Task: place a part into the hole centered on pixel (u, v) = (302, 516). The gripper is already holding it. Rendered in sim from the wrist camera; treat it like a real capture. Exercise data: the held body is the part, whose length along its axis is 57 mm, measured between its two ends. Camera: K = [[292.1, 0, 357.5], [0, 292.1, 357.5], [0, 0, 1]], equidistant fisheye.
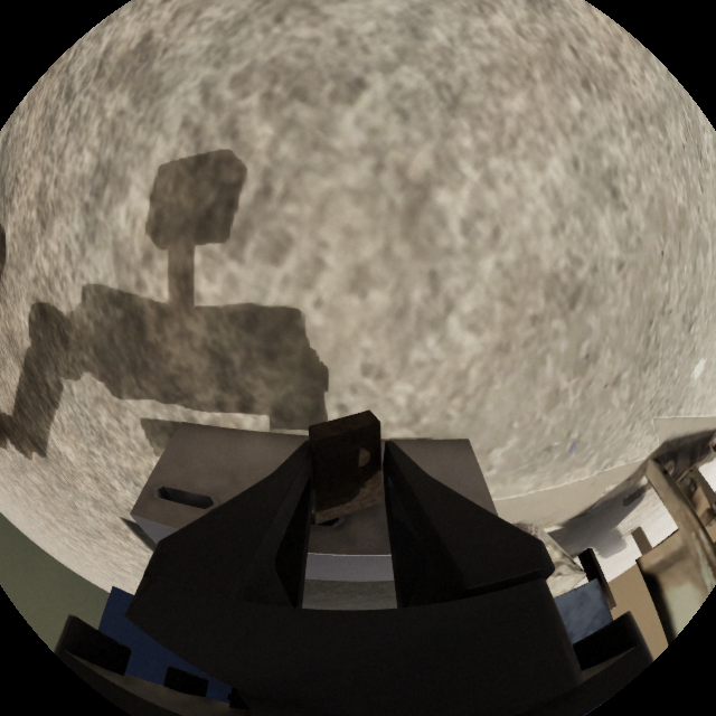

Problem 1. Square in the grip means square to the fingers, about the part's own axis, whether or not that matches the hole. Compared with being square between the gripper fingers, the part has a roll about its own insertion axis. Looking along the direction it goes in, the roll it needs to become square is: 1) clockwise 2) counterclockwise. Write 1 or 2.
1
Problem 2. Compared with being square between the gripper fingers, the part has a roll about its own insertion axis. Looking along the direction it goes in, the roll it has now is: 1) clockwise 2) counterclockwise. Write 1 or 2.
2
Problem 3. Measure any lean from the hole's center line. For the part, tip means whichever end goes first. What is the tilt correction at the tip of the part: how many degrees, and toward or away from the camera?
4° away from the camera
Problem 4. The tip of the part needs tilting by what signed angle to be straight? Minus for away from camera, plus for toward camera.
-4°
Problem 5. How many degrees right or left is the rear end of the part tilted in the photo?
4° left.
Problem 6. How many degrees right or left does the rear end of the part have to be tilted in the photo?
4° right.
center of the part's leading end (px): (349, 512)
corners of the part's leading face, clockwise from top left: (315, 522), (380, 500), (381, 502), (316, 524)
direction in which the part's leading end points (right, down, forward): [0.00, 0.90, 0.44]
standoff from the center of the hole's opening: 5.0 mm
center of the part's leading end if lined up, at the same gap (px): (301, 511)
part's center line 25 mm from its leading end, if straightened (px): (352, 483)
